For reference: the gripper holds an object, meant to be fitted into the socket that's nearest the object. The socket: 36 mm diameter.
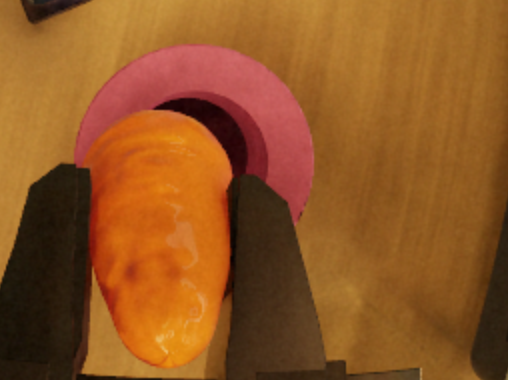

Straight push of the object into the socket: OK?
Not yet. Tilt the object's rear end 24.7° toward the top of the picture, pivoting on its leading end. Shift the object 9.8 mm to the right. Then guide it straight in.
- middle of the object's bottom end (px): (155, 171)
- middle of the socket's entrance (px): (195, 164)
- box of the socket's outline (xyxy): [121, 90, 268, 236]
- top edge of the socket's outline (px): (195, 90)
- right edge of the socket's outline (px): (268, 162)
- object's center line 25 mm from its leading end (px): (159, 232)
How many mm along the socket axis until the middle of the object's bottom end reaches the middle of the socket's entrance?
Can't tell exactly from nearly end-on: roughly 0 to 17 mm. A look from the side would settle it.
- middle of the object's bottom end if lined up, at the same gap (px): (198, 166)
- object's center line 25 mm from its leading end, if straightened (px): (155, 179)
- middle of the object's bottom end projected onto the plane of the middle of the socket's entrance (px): (154, 168)
